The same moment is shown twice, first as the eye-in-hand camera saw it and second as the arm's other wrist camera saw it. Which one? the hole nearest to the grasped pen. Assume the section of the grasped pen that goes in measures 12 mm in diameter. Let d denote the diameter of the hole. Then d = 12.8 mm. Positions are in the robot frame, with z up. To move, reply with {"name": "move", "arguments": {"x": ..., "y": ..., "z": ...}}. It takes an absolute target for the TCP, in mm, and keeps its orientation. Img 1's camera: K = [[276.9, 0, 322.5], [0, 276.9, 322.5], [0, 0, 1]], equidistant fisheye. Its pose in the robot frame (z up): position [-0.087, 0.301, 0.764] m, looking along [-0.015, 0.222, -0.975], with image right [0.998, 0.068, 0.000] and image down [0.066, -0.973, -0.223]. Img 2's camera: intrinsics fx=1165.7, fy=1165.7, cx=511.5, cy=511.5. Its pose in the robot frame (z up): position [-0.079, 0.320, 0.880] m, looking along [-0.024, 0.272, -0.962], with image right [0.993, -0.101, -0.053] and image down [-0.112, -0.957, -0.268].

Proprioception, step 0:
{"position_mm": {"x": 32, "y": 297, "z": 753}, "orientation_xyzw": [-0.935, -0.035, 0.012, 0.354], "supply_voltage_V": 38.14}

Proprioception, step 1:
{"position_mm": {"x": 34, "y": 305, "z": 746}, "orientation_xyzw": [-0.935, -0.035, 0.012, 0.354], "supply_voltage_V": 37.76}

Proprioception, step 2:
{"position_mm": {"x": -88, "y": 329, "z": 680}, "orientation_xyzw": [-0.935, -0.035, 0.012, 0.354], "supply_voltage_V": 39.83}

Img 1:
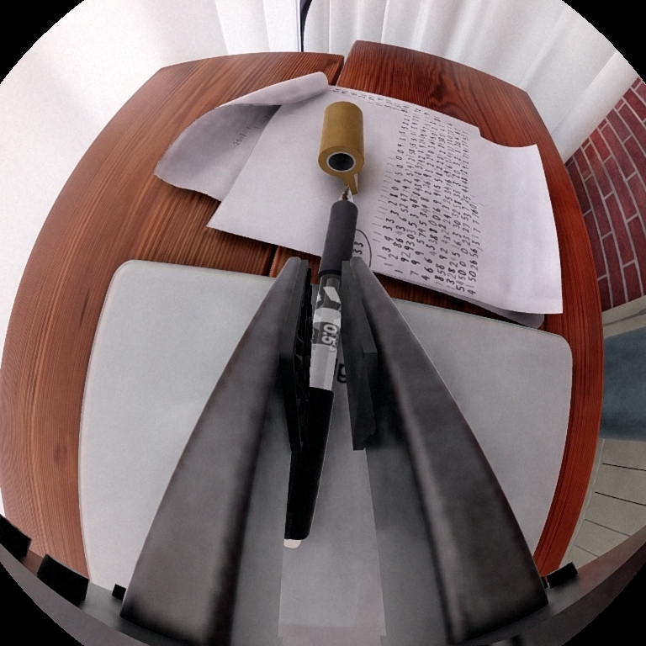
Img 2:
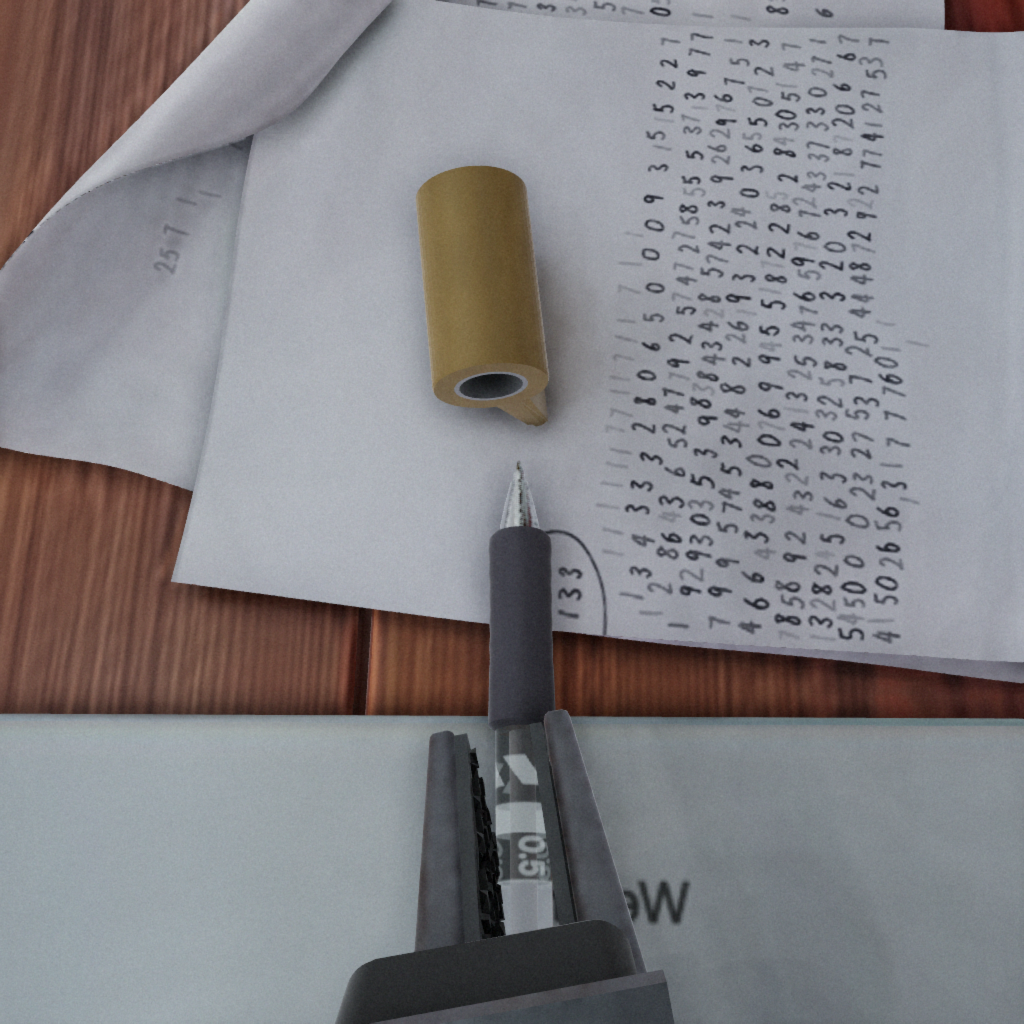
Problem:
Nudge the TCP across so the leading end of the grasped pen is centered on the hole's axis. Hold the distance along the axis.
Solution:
{"name": "move", "arguments": {"x": -92, "y": 329, "z": 680}}
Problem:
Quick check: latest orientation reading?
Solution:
[-0.935, -0.035, 0.012, 0.354]
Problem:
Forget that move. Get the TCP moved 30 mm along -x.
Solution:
{"name": "move", "arguments": {"x": -118, "y": 329, "z": 680}}
